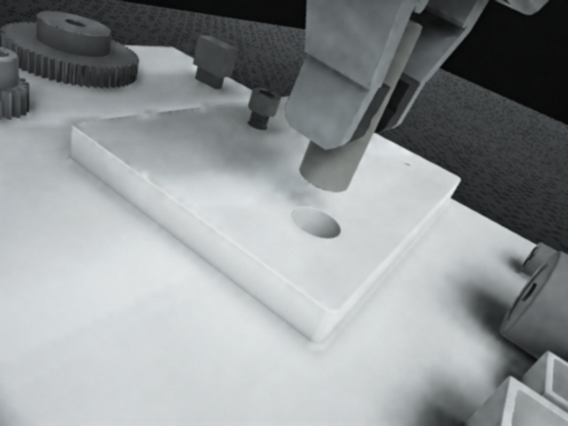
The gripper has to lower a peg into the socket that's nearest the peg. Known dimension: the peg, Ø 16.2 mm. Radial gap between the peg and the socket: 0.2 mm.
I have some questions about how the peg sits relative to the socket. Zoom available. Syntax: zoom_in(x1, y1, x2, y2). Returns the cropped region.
zoom_in(220, 120, 370, 270)
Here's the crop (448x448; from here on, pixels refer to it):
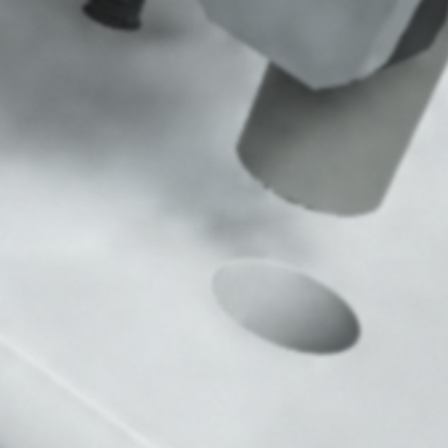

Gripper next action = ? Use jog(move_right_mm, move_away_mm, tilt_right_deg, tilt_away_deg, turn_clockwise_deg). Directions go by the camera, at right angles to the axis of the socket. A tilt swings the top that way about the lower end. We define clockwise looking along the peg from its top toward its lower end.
jog(3.2, -1.8, 0, 0, 0)
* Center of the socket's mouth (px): [286, 303]
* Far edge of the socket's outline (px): [300, 270]
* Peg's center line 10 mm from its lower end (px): [344, 90]
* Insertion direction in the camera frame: [-0.31, 0.81, 0.50]

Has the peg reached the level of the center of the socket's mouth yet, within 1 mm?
No
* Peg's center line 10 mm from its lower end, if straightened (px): [343, 90]
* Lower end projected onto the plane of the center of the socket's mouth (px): [262, 284]
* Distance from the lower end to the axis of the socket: 3.7 mm
